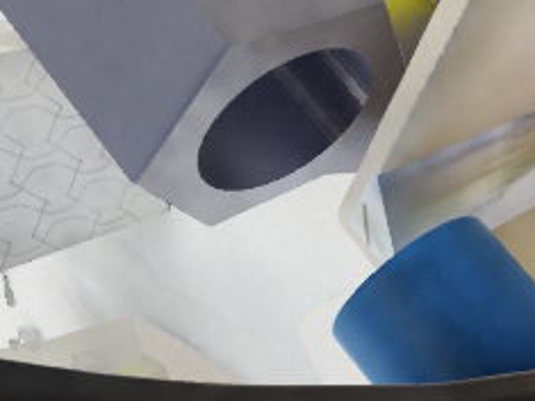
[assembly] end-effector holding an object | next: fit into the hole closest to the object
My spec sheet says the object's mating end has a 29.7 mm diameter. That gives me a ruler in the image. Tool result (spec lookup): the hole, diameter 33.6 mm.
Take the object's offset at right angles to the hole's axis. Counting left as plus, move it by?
-1.0 mm

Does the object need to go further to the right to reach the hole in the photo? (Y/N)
Y

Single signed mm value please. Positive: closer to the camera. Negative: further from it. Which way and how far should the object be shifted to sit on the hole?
-1.7

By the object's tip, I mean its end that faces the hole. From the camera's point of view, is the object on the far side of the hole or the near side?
The near side

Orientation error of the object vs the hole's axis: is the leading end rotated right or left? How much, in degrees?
0 deg
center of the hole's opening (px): (290, 123)
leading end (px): (406, 274)
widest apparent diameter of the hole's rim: 204 px
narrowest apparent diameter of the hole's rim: 98 px
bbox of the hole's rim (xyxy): [197, 48, 372, 190]
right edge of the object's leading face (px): (477, 216)
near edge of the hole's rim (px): (254, 79)
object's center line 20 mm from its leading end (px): (486, 371)
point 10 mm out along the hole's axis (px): (326, 166)
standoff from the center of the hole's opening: 33.3 mm
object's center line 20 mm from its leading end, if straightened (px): (485, 371)
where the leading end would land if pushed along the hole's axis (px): (282, 123)
